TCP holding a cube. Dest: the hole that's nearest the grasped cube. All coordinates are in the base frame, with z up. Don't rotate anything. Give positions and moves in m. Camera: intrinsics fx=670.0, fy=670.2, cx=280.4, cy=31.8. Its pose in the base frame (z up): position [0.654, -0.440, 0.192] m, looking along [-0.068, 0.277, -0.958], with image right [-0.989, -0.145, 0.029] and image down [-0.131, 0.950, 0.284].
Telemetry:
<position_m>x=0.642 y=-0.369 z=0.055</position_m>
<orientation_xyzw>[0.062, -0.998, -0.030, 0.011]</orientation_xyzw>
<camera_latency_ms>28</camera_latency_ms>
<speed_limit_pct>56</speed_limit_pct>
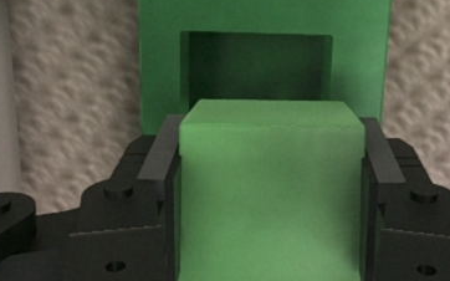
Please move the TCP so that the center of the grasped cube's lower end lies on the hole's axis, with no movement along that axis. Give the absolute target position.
x=0.648 y=-0.383 z=0.055
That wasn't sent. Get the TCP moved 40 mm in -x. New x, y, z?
x=0.602 y=-0.369 z=0.055
